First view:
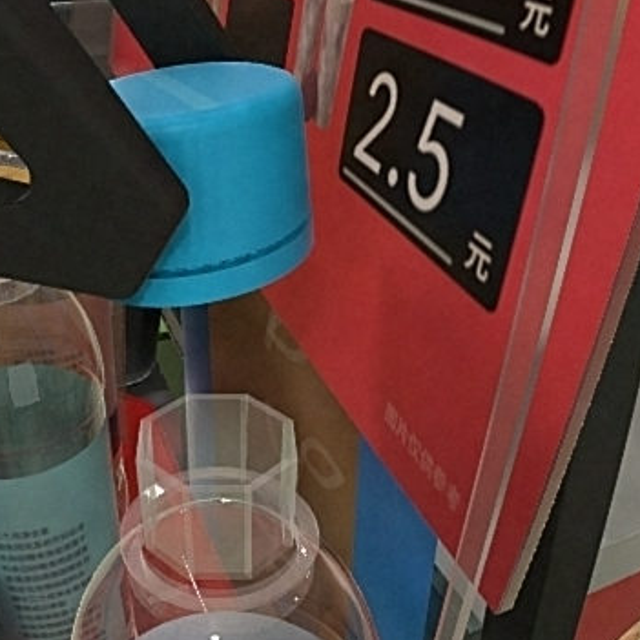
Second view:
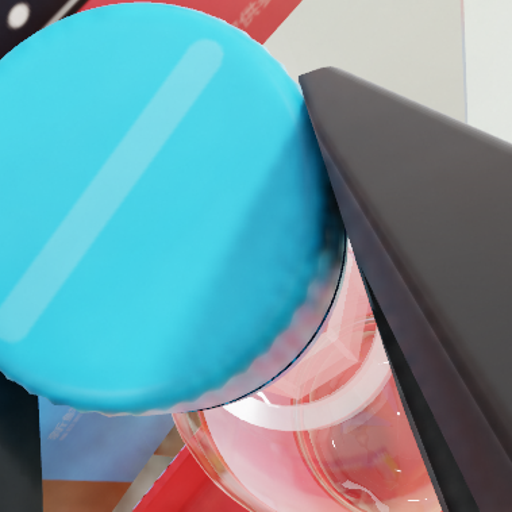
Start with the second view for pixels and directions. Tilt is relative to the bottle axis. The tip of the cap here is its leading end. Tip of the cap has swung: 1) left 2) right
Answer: 1

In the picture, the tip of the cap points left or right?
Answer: left

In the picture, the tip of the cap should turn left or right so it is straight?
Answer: right

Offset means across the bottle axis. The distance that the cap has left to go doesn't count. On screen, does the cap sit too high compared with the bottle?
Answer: No

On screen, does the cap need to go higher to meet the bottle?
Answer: Yes

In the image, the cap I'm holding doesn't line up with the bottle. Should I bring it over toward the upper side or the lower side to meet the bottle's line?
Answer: upper

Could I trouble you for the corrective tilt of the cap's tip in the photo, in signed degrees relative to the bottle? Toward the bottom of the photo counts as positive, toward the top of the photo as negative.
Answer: +7°

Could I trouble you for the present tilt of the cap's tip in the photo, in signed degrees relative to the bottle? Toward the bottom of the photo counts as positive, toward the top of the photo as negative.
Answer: -7°
